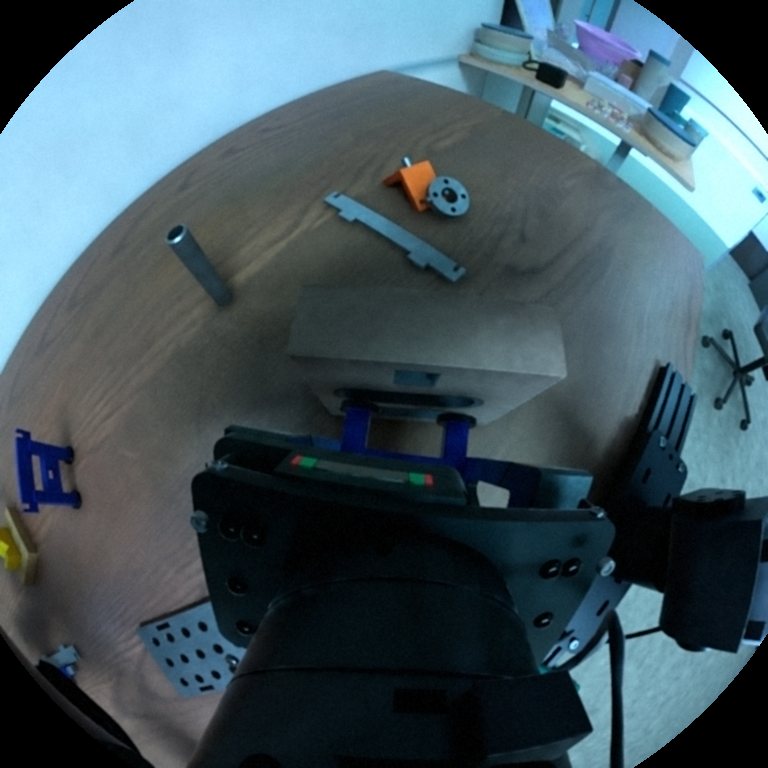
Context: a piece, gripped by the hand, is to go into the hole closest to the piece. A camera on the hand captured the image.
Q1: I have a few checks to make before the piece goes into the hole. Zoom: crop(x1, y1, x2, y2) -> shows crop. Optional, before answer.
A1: crop(270, 260, 570, 560)
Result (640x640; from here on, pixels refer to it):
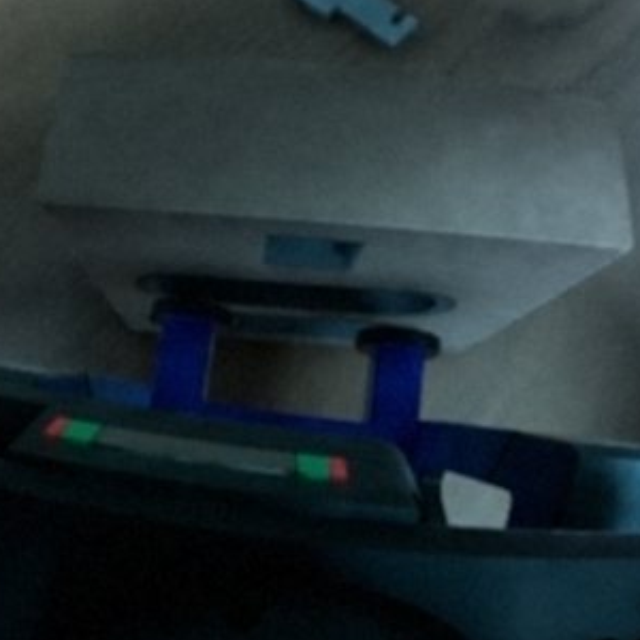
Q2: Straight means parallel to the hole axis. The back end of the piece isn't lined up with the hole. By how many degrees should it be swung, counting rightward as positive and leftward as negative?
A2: +3.6°
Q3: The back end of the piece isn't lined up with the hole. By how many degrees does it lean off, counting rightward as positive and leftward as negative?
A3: -3.6°
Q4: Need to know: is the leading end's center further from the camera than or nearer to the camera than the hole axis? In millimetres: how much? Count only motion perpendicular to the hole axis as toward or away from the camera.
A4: Hard to tell from this view: somewhere between 14.0 mm nearer and 4.0 mm nearer. I'd look again from closer, or from another side.
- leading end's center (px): [296, 323]
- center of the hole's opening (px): [297, 297]
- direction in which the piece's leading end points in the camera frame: [0.14, -0.95, 0.29]
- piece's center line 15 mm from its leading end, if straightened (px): [292, 383]
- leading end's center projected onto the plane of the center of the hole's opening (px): [298, 284]
